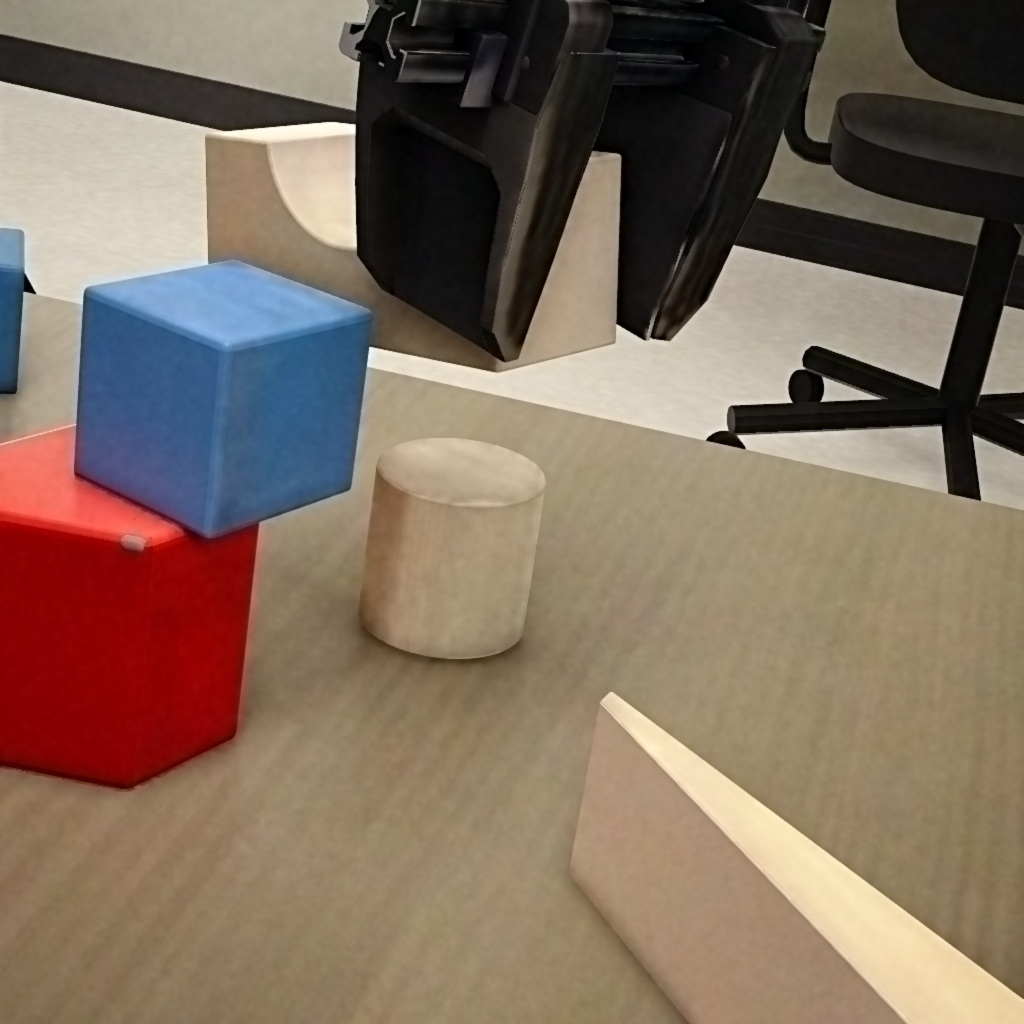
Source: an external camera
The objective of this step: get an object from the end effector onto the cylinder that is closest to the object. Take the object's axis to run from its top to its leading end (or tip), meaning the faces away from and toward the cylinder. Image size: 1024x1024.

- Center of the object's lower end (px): (406, 328)
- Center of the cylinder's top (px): (461, 469)
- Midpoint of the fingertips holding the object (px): (527, 316)
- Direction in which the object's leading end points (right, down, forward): [-0.02, 0.95, 0.30]
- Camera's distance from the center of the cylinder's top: 31.3 cm
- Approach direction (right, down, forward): [-0.15, 0.91, 0.39]
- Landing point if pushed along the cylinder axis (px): (385, 490)
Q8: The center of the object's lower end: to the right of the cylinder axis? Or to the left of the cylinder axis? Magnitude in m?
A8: Left, 0.0122 m
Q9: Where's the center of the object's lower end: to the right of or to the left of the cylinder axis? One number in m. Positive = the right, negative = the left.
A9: -0.0122
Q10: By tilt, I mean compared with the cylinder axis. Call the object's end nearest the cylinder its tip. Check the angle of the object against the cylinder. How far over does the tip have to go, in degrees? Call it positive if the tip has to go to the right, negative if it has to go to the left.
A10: -7°
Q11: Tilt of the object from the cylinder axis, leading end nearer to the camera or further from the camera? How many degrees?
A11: Nearer, 6°
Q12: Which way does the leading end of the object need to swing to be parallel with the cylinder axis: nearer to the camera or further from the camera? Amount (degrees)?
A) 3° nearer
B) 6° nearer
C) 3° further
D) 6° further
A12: D
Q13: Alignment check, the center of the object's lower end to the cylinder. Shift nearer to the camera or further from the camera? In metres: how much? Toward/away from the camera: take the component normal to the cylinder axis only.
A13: Further, 0.0139 m
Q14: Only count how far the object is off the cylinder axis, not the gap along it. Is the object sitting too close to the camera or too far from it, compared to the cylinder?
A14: Too close
